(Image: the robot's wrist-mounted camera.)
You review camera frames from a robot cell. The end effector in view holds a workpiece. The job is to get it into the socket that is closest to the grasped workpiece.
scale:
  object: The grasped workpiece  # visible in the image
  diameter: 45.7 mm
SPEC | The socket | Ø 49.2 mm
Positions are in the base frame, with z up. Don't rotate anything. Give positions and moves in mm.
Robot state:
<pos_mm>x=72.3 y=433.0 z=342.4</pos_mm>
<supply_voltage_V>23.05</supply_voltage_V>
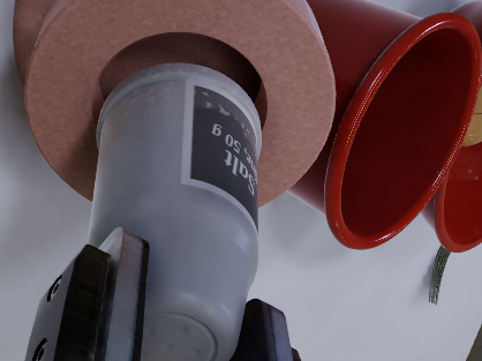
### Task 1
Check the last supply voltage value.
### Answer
23.05 V

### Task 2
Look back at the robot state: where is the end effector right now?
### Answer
x=72.3 y=433.0 z=342.4
